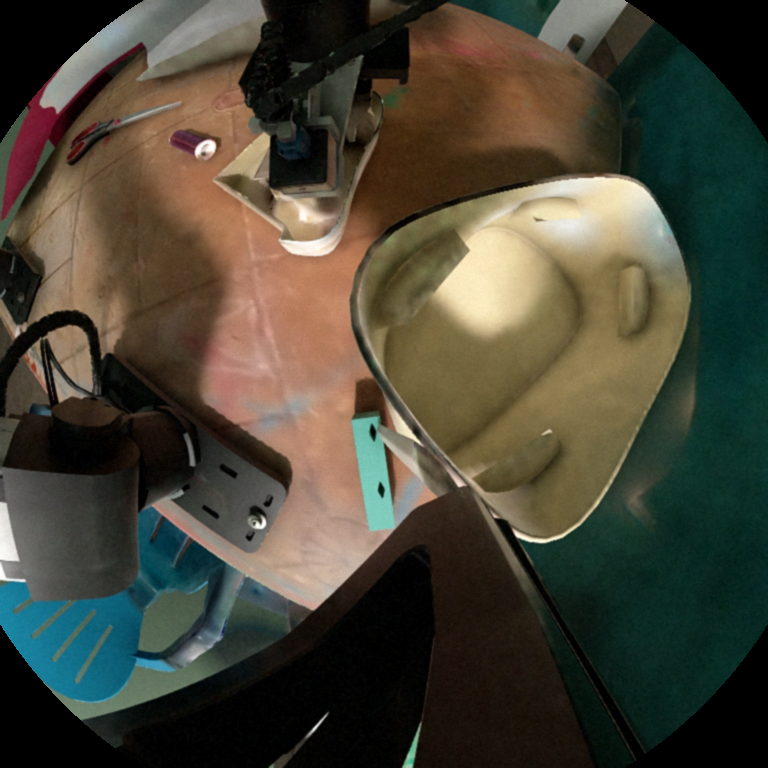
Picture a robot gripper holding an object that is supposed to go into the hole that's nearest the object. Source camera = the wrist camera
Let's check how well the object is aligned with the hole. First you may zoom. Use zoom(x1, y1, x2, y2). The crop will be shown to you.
zoom(340, 380, 440, 480)
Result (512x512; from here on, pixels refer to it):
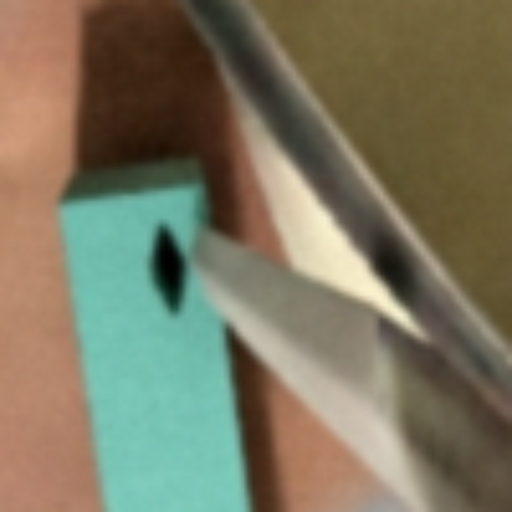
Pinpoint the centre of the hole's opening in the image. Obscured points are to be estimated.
(168, 270)
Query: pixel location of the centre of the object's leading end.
(198, 256)
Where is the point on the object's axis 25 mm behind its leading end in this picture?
(224, 280)
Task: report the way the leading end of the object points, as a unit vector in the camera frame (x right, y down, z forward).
[-0.12, 0.05, 0.99]
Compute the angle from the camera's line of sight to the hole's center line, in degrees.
10
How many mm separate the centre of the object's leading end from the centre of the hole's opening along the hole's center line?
Unclear when looking along the axis: about 0 to 13 mm. A side view would settle it.
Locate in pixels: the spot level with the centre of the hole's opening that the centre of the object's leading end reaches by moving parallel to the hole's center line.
(198, 253)
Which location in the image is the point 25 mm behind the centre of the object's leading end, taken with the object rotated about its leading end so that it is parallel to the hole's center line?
(203, 296)
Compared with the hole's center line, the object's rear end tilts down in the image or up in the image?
up
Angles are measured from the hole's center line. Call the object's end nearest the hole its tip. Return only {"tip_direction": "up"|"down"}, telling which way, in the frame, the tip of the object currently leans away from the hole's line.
{"tip_direction": "down"}
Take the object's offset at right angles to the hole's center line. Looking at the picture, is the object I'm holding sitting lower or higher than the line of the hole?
higher
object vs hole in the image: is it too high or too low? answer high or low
high
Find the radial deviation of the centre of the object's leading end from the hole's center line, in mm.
4.0
